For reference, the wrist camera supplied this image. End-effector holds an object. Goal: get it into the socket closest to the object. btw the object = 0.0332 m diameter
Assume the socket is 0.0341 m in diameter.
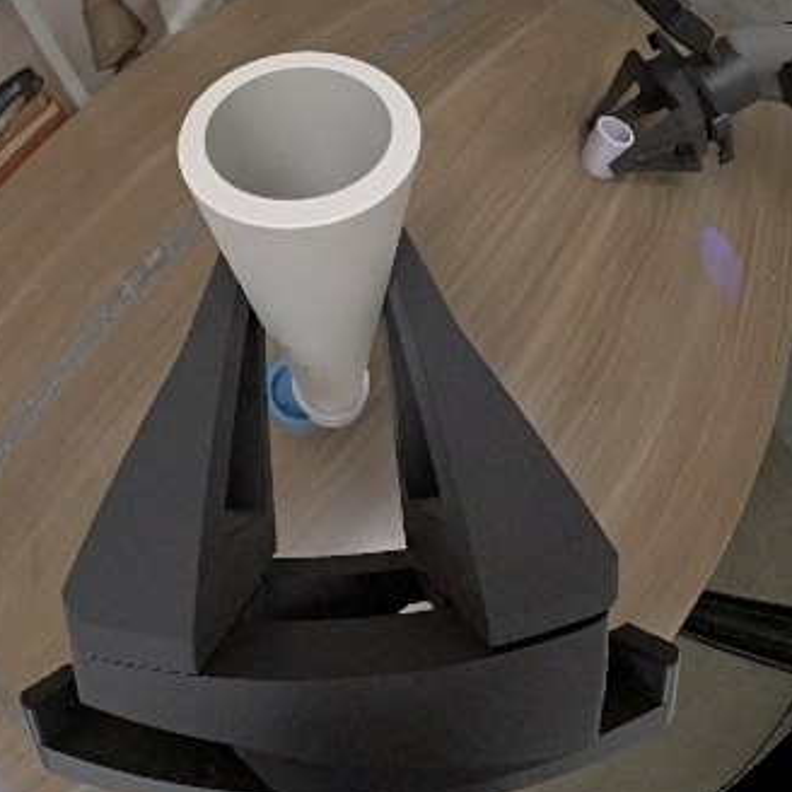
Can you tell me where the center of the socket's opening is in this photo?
(301, 387)
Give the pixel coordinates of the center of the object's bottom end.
(332, 395)
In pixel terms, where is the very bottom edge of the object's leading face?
(332, 427)
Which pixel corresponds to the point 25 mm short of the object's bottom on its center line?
(331, 388)
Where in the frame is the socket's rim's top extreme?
(302, 357)
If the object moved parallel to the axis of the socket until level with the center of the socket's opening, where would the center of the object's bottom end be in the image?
(333, 397)
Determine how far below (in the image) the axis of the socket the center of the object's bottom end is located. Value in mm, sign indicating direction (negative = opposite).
+5
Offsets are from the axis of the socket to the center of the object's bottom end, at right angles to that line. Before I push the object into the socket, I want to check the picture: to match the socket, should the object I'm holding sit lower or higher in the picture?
higher
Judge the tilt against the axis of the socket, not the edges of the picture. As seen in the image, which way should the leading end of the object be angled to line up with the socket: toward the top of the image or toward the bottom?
bottom
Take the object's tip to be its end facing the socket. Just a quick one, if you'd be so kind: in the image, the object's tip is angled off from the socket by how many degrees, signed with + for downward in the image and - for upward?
-2°
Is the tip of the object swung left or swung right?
It's swung left.
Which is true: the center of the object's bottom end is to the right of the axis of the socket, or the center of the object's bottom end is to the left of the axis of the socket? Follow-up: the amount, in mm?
17 mm right
